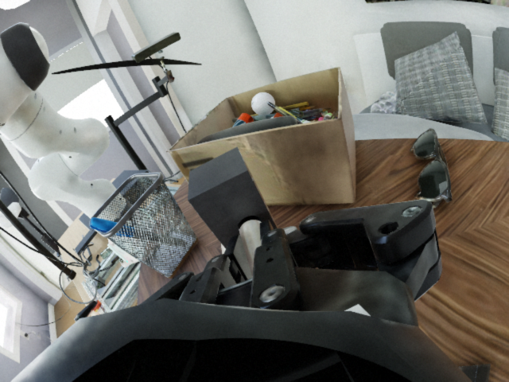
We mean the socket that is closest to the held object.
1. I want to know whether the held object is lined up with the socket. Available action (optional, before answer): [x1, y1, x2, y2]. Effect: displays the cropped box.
[200, 180, 300, 280]
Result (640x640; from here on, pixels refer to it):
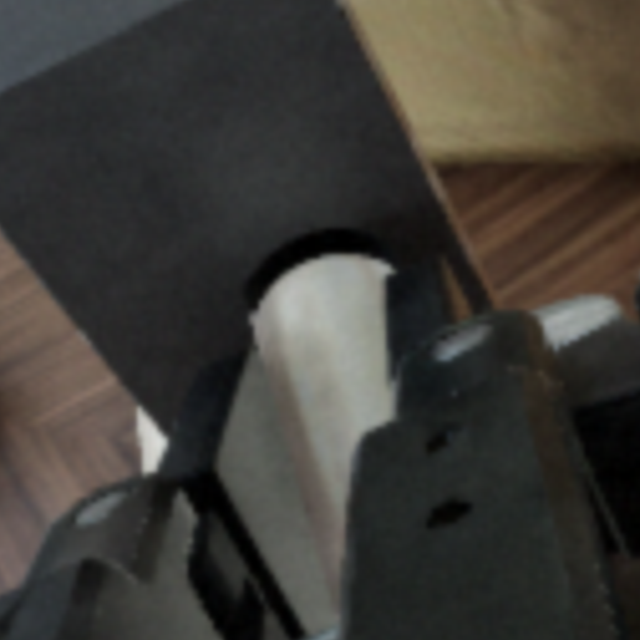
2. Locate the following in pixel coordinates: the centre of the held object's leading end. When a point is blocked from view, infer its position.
(326, 305)
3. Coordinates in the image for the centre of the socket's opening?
(323, 291)
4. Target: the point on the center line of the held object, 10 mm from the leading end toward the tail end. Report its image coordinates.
(348, 370)
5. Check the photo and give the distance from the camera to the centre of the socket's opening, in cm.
16.5 cm
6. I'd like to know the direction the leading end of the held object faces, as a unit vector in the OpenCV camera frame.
[-0.25, -0.58, 0.77]
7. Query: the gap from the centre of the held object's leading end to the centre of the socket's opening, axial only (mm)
3.2 mm
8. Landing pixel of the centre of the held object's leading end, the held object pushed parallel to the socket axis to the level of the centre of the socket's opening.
(320, 287)
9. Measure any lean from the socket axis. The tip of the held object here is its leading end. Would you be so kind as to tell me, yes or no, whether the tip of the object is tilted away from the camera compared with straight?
No
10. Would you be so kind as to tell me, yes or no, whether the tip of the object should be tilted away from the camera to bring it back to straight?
Yes
